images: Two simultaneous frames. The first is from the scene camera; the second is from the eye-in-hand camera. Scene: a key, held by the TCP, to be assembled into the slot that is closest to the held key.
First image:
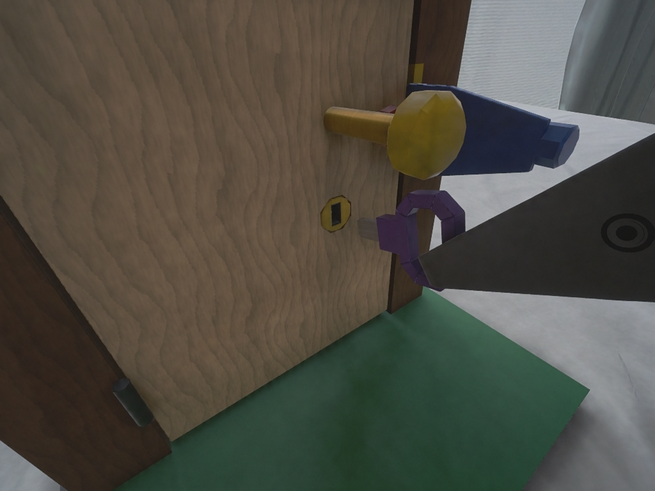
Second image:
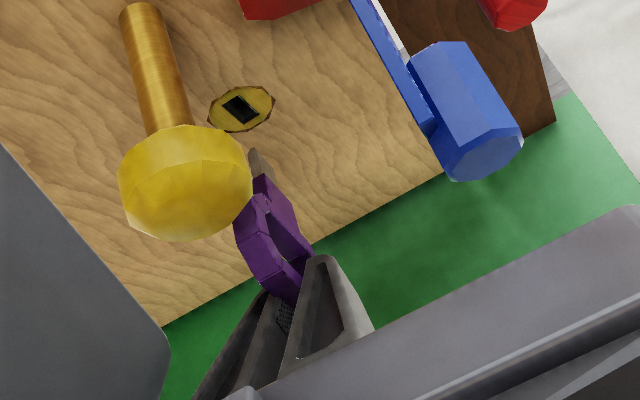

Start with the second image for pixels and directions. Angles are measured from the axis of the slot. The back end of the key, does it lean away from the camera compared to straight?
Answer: No
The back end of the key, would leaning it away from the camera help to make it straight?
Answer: Yes
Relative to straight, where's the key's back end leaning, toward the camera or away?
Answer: It's leaning toward the camera.
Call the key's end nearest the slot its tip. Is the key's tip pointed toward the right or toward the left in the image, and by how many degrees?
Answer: Toward the right, 4°
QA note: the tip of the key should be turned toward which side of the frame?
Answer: Left
